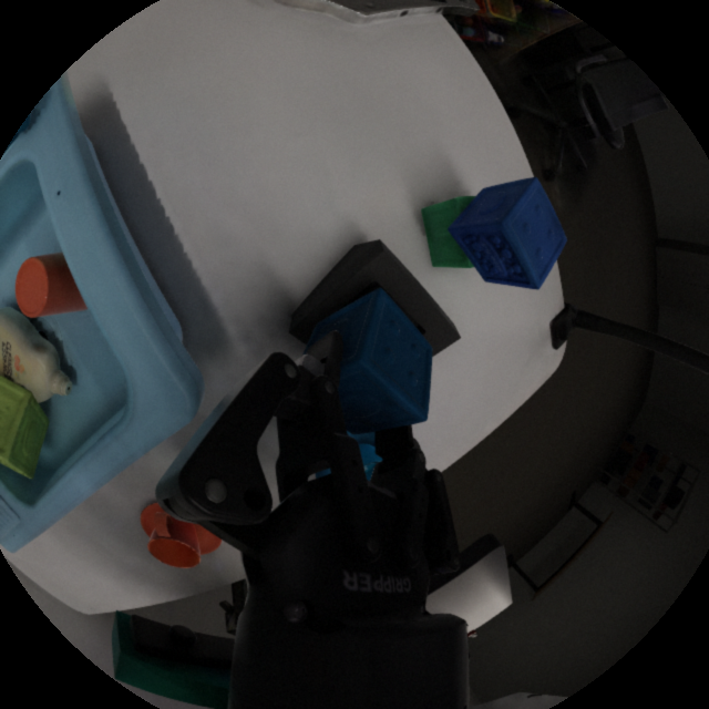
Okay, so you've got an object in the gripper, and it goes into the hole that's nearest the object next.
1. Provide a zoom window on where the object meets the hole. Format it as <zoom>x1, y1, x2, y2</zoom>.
<zoom>280, 190, 550, 460</zoom>
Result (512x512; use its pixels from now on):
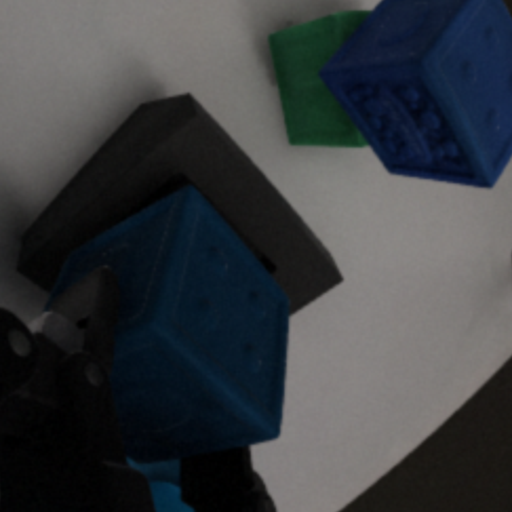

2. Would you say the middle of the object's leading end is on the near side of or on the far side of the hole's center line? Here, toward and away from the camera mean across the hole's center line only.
Near side

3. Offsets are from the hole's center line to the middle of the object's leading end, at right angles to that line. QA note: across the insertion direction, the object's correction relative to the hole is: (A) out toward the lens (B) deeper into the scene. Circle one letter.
B

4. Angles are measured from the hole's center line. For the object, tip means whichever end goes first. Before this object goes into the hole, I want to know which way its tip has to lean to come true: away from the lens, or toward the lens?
Away from the lens

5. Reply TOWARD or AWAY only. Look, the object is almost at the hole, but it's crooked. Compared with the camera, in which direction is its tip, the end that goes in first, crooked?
TOWARD

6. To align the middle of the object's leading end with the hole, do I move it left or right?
Left

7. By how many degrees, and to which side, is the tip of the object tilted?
16° to the right

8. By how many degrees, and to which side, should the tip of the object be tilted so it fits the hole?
16° to the left
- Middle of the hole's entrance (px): (173, 267)
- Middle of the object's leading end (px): (179, 273)
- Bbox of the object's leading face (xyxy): [68, 179, 291, 342]
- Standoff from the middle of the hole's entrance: 12 mm
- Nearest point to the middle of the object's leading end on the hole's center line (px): (176, 290)
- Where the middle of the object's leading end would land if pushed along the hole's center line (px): (175, 251)
